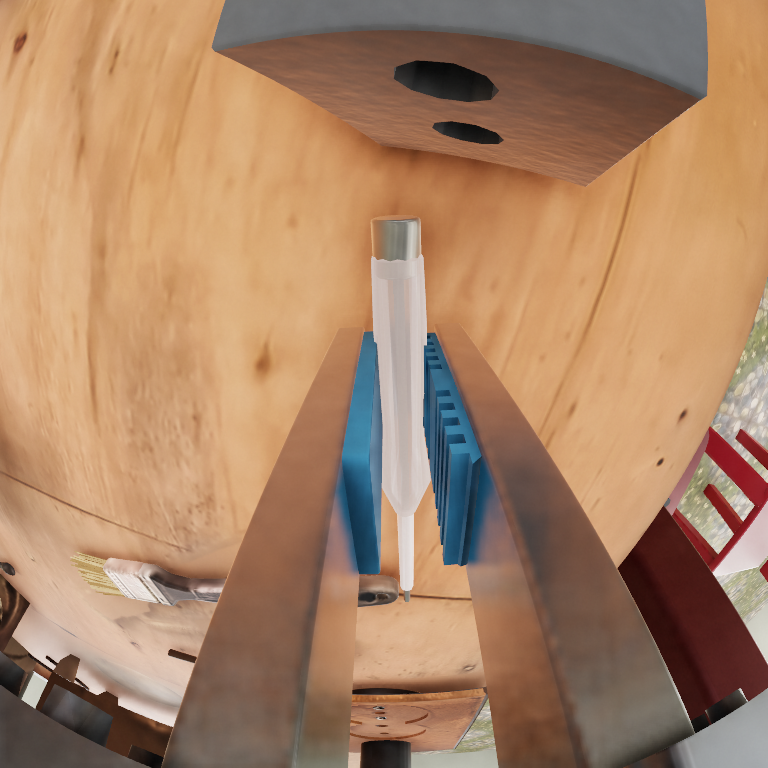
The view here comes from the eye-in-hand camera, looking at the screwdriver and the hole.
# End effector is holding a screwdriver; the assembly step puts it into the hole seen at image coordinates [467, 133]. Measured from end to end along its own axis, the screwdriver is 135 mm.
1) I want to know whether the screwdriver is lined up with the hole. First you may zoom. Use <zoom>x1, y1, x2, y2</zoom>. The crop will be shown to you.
<zoom>210, 0, 630, 420</zoom>
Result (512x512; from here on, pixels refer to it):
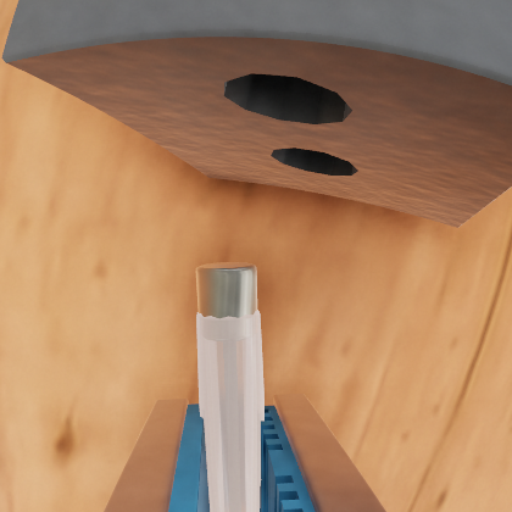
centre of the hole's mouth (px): (314, 162)
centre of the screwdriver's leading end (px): (225, 264)
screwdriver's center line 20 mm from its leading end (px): (231, 388)
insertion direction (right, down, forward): [0.17, -0.90, -0.41]
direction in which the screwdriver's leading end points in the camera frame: [-0.05, -0.85, -0.52]
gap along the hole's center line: 18.5 mm
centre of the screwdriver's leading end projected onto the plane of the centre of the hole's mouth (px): (247, 147)
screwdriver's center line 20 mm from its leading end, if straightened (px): (203, 391)

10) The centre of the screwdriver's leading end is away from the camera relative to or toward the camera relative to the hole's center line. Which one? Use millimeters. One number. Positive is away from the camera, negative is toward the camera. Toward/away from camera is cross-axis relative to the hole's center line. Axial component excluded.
-1.1

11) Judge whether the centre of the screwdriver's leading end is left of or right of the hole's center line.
left

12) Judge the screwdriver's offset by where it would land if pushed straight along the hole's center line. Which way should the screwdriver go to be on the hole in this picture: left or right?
right

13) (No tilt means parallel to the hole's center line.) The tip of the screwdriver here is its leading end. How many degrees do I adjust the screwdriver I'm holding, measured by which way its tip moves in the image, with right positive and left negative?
12.0°

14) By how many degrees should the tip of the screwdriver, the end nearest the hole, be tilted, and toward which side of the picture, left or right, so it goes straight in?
12.0° to the right

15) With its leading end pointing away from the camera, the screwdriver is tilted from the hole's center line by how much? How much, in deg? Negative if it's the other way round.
-8.3
